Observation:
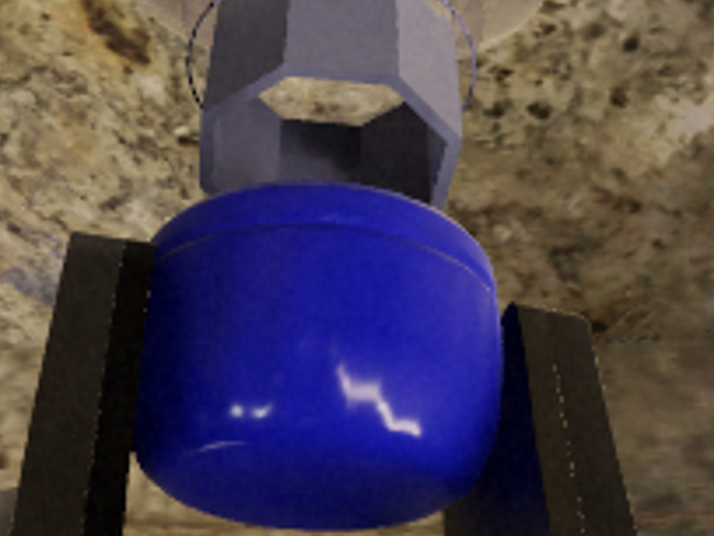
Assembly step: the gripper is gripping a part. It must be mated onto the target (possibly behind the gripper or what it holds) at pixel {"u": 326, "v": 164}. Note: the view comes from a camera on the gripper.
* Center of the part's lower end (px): x=317, y=271
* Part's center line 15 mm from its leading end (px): x=309, y=428
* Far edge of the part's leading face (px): x=314, y=346
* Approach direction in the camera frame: [0.05, -0.70, 0.71]
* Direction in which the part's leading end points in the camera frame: [0.05, -0.80, 0.60]
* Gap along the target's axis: 13.1 mm
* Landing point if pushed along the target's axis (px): x=323, y=163
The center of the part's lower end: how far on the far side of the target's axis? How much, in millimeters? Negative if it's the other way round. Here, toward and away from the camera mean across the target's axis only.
-0.1
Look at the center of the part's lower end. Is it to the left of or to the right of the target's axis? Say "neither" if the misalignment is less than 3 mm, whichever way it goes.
neither
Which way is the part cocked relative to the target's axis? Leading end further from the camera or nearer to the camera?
Nearer
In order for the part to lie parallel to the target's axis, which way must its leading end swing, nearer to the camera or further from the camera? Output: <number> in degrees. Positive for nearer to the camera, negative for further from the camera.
-8
